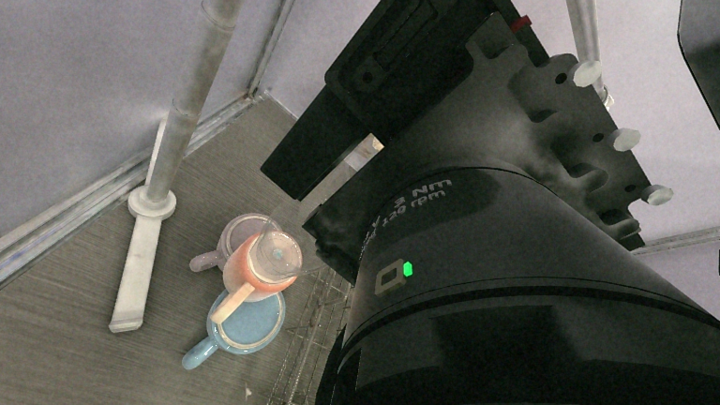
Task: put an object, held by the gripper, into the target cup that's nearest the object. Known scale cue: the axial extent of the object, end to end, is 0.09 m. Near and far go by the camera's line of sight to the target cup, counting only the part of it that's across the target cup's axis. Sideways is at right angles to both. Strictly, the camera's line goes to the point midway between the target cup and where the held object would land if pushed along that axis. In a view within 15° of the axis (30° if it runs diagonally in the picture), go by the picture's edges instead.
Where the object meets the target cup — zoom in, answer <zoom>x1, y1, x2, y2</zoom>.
<zoom>220, 180, 360, 320</zoom>
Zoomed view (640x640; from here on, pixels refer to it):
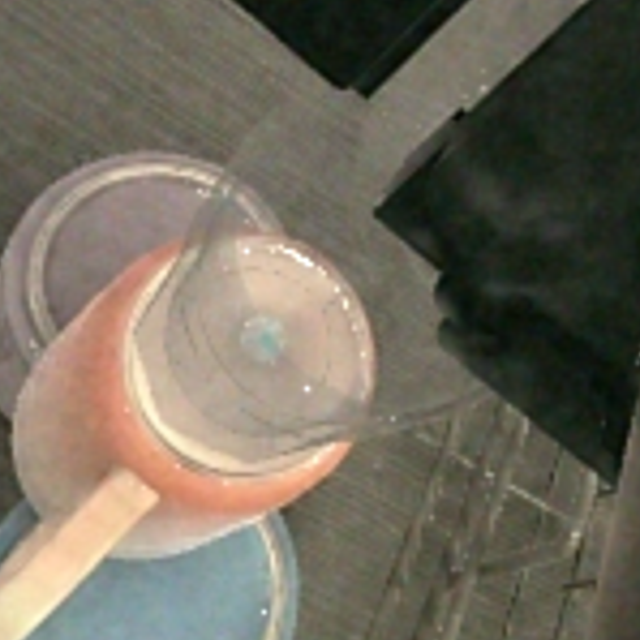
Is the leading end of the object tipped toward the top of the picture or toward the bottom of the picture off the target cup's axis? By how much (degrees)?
Up, 1 deg
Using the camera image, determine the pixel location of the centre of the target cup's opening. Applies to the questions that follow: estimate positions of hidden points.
(399, 240)
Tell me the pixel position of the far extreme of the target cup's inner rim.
(505, 170)
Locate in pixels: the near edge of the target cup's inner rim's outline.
(266, 329)
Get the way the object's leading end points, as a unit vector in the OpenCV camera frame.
[-0.62, 0.39, 0.68]
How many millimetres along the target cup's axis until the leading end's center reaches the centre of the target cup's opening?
32.1 mm
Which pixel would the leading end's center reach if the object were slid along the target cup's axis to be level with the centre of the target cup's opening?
(417, 267)
